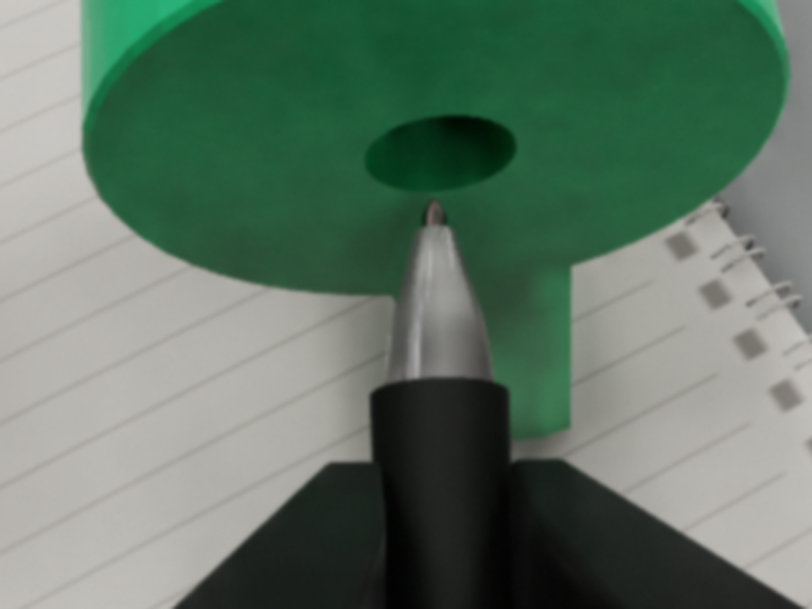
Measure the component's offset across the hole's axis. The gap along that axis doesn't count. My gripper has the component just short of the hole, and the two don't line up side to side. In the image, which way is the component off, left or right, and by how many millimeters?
Left, 1.0 mm
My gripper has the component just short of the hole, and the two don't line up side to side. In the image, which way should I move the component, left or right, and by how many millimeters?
Right, 1.0 mm
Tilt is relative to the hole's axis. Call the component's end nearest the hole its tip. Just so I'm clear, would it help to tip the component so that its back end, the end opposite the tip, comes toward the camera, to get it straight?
Yes
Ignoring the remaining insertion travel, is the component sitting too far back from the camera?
Yes.
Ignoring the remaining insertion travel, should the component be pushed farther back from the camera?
No.
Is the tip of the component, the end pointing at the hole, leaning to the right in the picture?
Yes
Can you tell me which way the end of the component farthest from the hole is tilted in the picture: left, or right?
Left
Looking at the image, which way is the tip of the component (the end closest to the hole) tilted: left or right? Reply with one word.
right
